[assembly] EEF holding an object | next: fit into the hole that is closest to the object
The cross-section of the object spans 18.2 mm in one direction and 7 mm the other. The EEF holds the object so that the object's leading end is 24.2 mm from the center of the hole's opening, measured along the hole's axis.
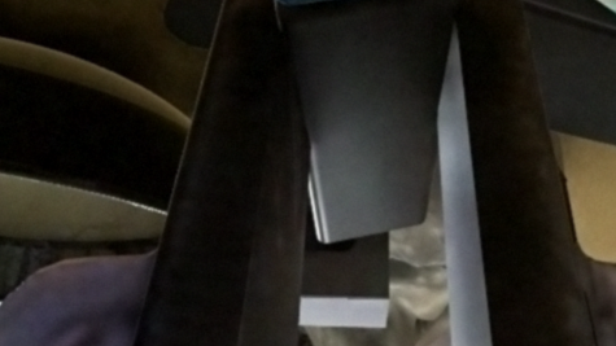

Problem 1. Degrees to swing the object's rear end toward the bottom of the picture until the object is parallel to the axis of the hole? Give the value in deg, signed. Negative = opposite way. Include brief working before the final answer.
Leading end at (369, 215)
50 mm back along its center line: (370, 38)
If it were straight, that would be at (368, 74)
The difference has a component of 37.0 px toward the top of the picture
At about 8.54 px/mm, that's 37.0 / 8.54 = 4.3 mm
Its rear end leans asin(4.3 / 50) = 5° that way, so its leading end points toward the bottom of the picture
=> 5

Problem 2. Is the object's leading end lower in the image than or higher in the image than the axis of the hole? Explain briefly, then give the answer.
Leading end at (369, 215), hole at (298, 218)
Gap along the axis ≈ 24.2 mm
Pushed straight in, it lands at (369, 250)
Its miss has a component of 32.6 px toward the bottom of the picture
Scale that way ≈ 5.19 px/mm
Offset = 32.6 / 5.19 = 6.3 mm
=> Lower

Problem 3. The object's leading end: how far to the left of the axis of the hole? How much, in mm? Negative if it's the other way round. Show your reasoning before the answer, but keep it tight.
Leading end at (369, 215), hole at (298, 218)
Gap along the axis ≈ 24.2 mm
Pushed straight in, it lands at (369, 250)
Its miss has a component of 71.8 px to the right
Scale that way ≈ 4.98 px/mm
Offset = 71.8 / 4.98 = 14.4 mm
=> -14.4

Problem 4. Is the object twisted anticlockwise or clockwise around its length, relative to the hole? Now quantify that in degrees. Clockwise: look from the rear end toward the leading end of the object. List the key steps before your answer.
Across its leading end, its midline runs from (315, 226) to (422, 205)
Matched to the hole, that would run from (314, 214) to (424, 217)
So it's rolled about 13° anticlockwise
=> Anticlockwise, 13 deg

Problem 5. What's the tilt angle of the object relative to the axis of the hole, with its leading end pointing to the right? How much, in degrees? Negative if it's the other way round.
0

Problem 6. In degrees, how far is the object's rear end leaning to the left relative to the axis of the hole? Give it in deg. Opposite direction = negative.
0

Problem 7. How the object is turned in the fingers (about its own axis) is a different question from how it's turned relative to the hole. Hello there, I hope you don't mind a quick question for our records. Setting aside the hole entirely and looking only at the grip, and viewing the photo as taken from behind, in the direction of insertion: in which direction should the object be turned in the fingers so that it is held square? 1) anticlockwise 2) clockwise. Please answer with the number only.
2

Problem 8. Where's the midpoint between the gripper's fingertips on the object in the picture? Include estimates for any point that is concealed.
(374, 40)

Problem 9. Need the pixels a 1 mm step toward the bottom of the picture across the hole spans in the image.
5.0

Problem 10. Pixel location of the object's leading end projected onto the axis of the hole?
(285, 178)
